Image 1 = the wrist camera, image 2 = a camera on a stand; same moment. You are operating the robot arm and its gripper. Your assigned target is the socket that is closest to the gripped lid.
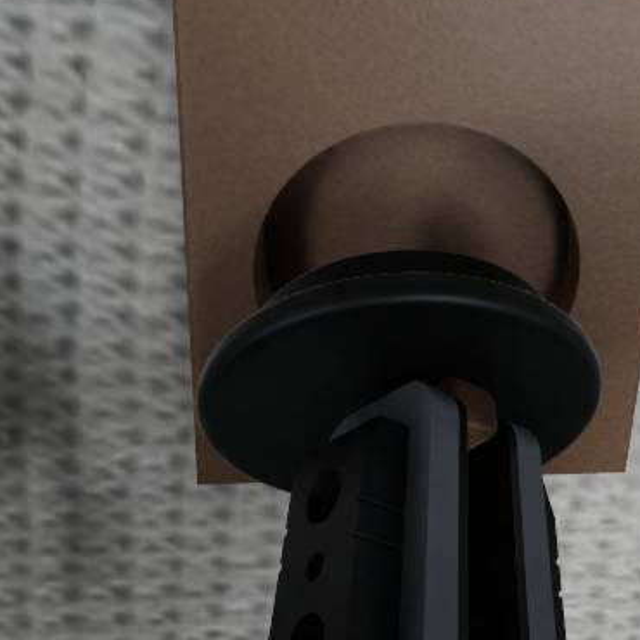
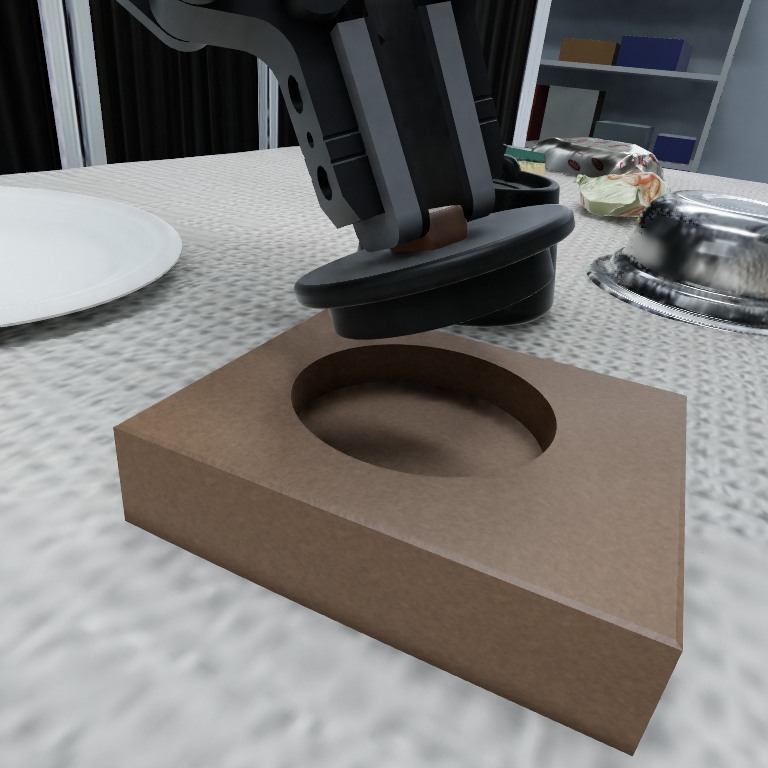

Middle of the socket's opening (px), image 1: (421, 275)
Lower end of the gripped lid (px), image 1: (406, 345)
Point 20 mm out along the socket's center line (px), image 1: (423, 334)
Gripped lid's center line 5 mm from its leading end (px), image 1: (406, 373)
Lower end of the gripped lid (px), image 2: (441, 300)
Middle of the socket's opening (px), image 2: (423, 398)
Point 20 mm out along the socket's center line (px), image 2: (435, 317)
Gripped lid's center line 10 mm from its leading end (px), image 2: (430, 255)
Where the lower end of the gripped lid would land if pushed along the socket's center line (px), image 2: (427, 393)
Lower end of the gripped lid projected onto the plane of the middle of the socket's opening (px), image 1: (406, 276)

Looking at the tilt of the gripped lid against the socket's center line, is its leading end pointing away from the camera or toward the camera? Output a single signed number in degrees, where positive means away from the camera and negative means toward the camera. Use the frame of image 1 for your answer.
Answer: -23

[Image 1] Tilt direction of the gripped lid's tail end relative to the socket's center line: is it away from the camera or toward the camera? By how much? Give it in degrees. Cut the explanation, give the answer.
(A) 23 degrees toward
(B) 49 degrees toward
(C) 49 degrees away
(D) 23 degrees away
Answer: D

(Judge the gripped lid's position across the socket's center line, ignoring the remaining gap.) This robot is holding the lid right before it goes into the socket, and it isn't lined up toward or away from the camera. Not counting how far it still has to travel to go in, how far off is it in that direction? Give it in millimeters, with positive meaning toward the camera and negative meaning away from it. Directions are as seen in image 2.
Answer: -2.7 mm

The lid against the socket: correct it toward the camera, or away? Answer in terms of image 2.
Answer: toward the camera
